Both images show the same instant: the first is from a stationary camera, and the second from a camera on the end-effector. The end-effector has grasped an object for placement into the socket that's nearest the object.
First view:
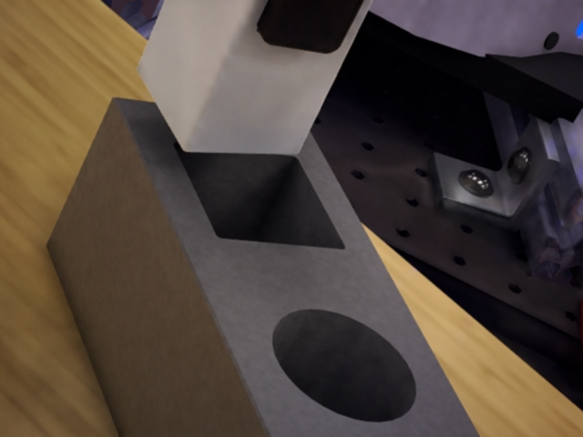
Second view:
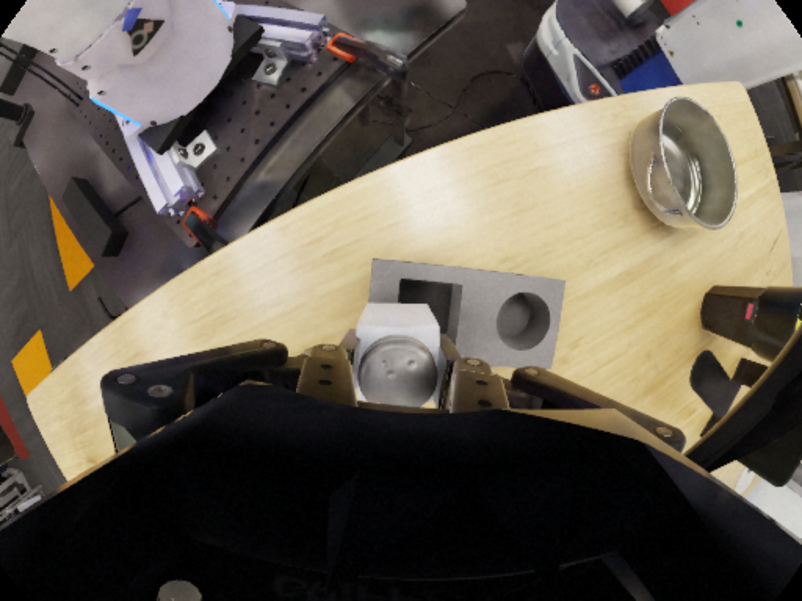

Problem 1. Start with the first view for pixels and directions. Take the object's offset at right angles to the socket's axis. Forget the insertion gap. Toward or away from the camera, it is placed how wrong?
Too far away from the camera
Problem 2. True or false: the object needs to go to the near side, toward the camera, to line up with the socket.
True
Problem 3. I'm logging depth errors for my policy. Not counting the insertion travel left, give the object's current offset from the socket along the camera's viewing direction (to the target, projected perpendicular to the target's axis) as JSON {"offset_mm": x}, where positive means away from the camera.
{"offset_mm": 8.1}
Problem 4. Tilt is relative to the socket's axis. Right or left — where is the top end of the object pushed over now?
It is pushed over to the left.
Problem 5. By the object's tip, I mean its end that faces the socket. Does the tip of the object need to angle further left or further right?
Further left
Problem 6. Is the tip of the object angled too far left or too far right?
Too far right
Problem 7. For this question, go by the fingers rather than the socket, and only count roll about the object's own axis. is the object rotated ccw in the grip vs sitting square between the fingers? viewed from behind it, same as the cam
yes
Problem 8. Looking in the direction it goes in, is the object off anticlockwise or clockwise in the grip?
anticlockwise
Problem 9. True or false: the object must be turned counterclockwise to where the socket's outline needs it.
False
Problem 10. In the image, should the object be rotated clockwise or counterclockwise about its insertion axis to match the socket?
clockwise
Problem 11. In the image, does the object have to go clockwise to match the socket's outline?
Yes.
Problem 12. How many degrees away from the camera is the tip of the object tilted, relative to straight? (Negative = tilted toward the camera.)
1.5°
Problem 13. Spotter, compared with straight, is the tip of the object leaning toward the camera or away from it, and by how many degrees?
Away from the camera, 1.5°
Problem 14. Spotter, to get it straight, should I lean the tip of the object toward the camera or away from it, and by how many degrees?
Toward the camera, 1.5°
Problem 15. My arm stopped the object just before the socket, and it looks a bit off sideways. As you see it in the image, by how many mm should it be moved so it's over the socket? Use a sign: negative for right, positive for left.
-19.4 mm
